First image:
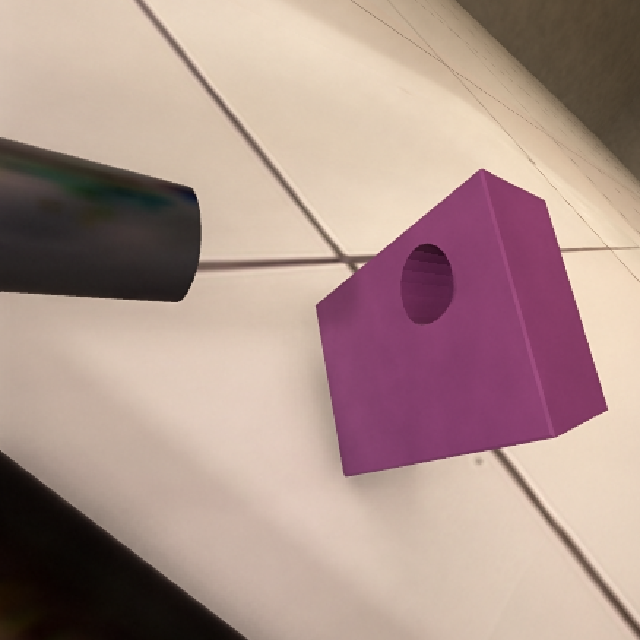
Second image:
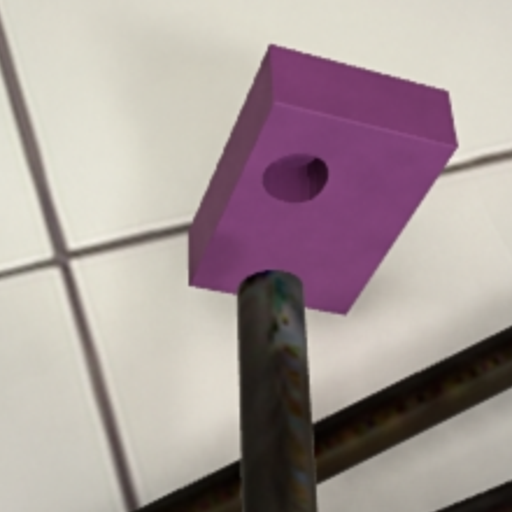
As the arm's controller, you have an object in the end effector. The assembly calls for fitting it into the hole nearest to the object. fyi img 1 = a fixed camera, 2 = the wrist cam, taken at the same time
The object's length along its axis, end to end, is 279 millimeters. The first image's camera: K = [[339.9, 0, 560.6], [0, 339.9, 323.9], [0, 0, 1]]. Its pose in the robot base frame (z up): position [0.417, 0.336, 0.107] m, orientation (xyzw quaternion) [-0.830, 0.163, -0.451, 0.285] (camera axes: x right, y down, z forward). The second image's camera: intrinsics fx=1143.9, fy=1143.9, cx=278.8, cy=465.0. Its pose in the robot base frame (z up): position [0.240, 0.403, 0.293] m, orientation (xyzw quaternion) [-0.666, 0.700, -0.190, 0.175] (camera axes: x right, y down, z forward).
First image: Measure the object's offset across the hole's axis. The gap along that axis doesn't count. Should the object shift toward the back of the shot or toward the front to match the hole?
Toward the front
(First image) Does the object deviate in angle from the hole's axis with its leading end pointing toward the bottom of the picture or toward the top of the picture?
down
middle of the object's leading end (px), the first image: (182, 246)
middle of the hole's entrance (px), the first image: (425, 285)
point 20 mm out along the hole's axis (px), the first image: (325, 276)
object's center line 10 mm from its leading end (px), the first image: (67, 227)
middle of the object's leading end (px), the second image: (271, 292)
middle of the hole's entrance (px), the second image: (296, 178)
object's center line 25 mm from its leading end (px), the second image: (274, 367)
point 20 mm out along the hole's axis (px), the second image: (301, 234)
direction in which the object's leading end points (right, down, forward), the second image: [-0.04, -0.84, 0.55]
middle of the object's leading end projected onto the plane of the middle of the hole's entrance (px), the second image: (265, 192)
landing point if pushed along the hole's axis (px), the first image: (401, 272)
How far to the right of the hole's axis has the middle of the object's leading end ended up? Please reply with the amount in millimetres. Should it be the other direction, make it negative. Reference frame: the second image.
-9
